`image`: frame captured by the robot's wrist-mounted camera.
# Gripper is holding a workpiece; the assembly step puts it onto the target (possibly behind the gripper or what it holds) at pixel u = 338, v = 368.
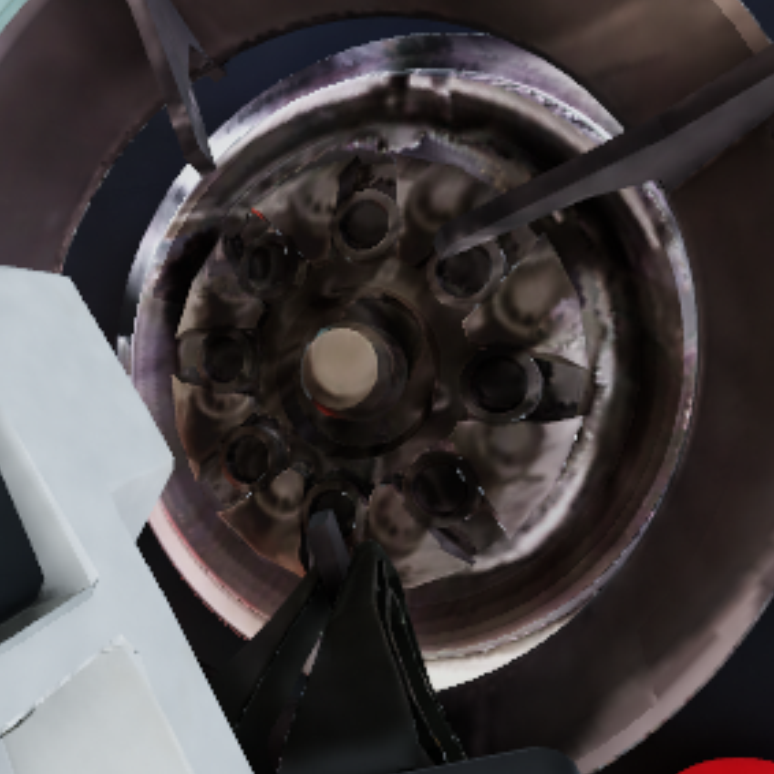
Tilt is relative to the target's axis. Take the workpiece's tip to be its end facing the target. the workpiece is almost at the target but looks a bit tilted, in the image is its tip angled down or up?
its tip is angled down.
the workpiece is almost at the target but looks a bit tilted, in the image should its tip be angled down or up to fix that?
its tip should be angled up.
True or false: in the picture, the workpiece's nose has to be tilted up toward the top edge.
True
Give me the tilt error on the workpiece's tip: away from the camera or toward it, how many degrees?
Away from the camera, 2°
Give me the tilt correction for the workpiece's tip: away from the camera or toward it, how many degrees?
Toward the camera, 2°
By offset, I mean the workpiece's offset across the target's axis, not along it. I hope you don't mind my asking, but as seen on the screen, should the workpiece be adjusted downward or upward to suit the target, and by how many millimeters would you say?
Downward, 2 mm
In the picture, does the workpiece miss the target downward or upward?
It misses upward in the picture.
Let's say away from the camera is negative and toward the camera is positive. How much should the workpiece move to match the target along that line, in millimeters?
+3 mm
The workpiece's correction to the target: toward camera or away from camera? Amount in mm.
Toward camera, 3 mm.
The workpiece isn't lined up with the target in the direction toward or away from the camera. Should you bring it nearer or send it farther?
Nearer
